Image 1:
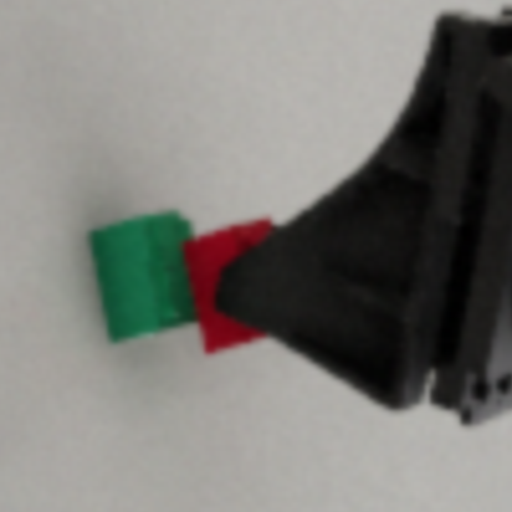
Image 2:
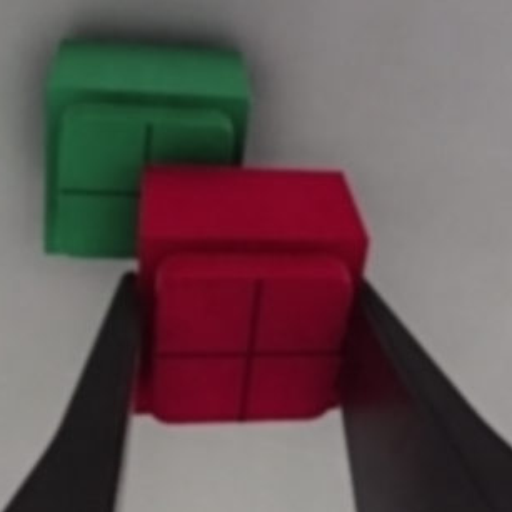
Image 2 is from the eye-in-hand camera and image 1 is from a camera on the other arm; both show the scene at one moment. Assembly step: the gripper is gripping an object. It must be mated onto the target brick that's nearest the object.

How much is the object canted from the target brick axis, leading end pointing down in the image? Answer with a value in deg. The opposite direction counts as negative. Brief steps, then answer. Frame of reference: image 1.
Leading end at (214, 293)
10 mm back along its center line: (240, 285)
If it were straight, that would be at (240, 285)
The difference has a component of 0.8 px up in the image
At about 3.61 px/mm, that's 0.8 / 3.61 = 0.2 mm
Its back end leans asin(0.2 / 10) = 1° that way, so its leading end points down in the image
=> 1
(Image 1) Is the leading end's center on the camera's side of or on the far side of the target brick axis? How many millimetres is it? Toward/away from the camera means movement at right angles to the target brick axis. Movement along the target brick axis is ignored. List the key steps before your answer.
Image 1: leading end at (214, 293), target brick at (183, 265)
Image 2: leading end at (236, 250), target brick at (144, 194)
Let g be the gap along the axis, d the offset away from image 1's camera, and s the offset downward in image 1
s ≈ 9.7 mm
In image 1 it looks 8.3 mm out along the axis: 0.89 g + 0.45 d = 8.3
In image 2 it looks 15.6 mm across the axis (right is positive): 1.0 d = 15.6
Solving: g = 1.4 mm, d = 15.6 mm
=> Far side, 15.6 mm
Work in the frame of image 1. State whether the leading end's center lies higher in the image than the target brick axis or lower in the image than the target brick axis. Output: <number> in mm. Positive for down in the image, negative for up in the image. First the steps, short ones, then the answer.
Leading end at (214, 293), target brick at (183, 265)
Gap along the axis ≈ 1.5 mm
Pushed straight on, it lands at (210, 294)
Its miss has a component of 35.0 px down in the image
Scale that way ≈ 3.59 px/mm
Offset = 35.0 / 3.59 = 9.7 mm
=> 9.7
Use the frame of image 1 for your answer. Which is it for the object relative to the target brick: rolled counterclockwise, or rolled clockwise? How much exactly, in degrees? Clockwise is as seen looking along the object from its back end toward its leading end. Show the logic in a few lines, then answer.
Across its leading end, its midline runs from (201, 237) to (226, 348)
Matched to the target brick, that would run from (202, 237) to (225, 348)
So it's rolled about 1° counterclockwise
=> Counterclockwise, 1°
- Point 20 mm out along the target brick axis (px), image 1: (235, 250)
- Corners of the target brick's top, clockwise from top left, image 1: (155, 221), (190, 215), (209, 309), (174, 317)
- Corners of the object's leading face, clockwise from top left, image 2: (144, 163), (343, 170), (317, 325), (135, 326)
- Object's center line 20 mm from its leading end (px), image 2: (247, 334)
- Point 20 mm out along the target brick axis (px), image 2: (140, 276)
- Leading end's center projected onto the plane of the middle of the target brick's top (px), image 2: (236, 244)
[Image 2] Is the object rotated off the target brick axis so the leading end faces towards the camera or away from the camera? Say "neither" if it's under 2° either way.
neither
